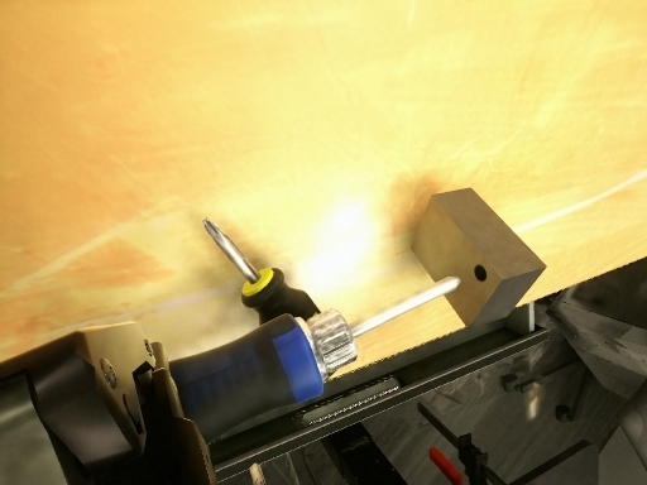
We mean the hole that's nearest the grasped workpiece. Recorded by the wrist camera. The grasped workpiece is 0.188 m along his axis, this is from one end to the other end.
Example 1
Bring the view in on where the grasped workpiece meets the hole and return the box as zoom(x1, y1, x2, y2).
zoom(380, 210, 510, 340)
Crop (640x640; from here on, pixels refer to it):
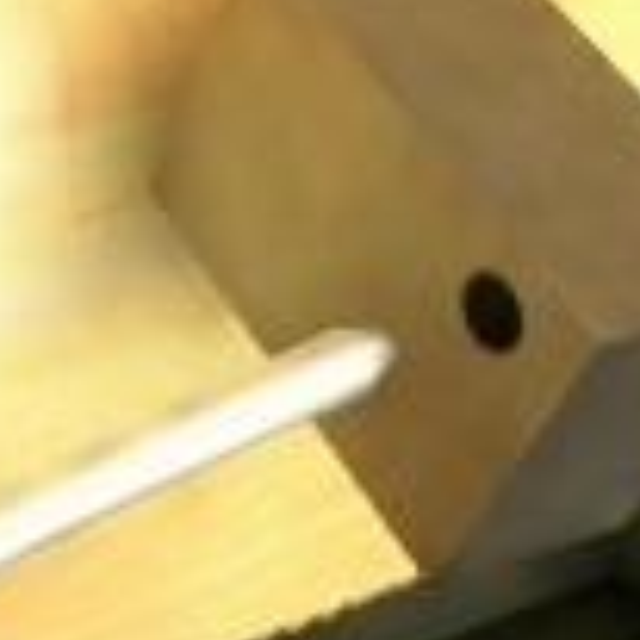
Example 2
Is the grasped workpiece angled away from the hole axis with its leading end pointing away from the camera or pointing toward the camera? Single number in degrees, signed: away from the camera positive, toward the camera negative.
-7.7
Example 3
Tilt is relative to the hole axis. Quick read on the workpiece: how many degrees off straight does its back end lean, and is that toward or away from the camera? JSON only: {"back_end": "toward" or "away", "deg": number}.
{"back_end": "away", "deg": 7.7}
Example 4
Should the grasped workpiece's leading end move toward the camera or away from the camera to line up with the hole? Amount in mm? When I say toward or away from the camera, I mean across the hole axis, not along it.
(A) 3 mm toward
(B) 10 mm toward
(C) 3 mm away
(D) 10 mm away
A
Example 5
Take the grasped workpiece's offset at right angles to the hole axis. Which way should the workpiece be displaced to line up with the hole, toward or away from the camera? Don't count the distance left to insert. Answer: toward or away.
toward
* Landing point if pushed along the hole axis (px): (470, 320)
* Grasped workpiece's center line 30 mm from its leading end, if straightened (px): (109, 423)
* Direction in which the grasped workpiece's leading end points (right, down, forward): [0.90, -0.35, 0.24]
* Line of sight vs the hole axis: 50.7°
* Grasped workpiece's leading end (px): (384, 345)
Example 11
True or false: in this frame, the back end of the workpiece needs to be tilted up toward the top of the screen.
True
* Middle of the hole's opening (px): (491, 313)
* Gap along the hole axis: 10 mm
